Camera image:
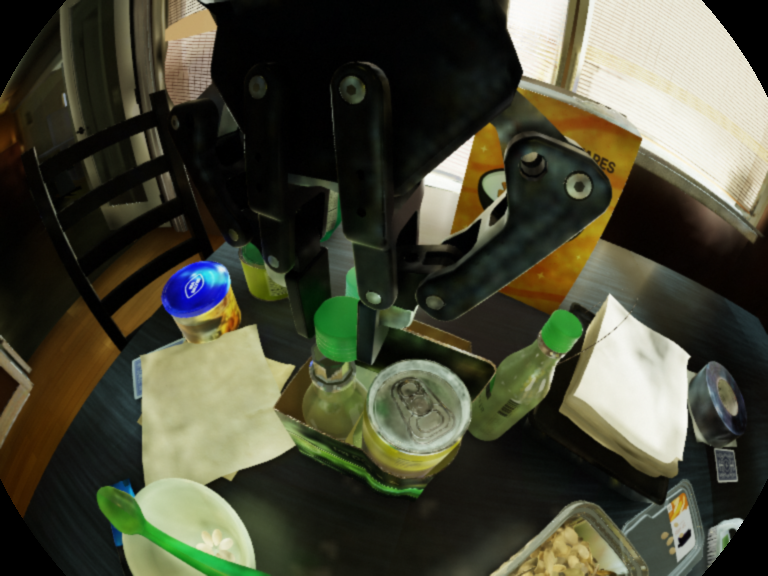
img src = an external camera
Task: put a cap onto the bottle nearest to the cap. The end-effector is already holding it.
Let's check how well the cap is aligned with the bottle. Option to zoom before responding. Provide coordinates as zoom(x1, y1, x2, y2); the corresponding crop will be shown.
zoom(270, 280, 390, 400)
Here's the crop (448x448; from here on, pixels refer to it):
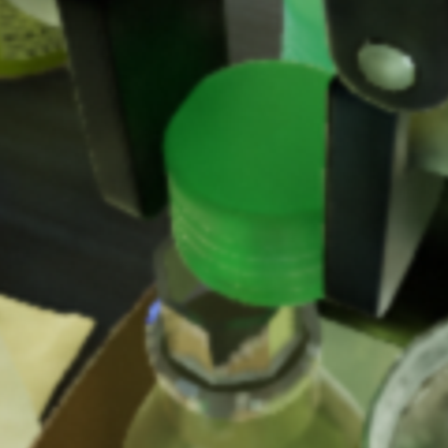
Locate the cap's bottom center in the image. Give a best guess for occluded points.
(277, 227)
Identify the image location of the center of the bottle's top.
(226, 267)
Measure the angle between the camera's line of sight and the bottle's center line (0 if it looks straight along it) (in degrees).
34
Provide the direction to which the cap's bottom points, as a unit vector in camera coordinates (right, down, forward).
[-0.08, 0.73, 0.68]
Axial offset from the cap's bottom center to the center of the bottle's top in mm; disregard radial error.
9.7 mm
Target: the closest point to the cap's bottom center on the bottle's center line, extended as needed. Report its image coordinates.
(222, 224)
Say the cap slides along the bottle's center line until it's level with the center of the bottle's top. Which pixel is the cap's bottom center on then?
(278, 270)
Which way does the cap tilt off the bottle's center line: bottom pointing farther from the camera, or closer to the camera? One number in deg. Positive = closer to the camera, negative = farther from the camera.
0
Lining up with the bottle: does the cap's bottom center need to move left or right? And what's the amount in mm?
6.9 mm left
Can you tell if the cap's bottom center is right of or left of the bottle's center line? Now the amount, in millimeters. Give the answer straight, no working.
6.9 mm right
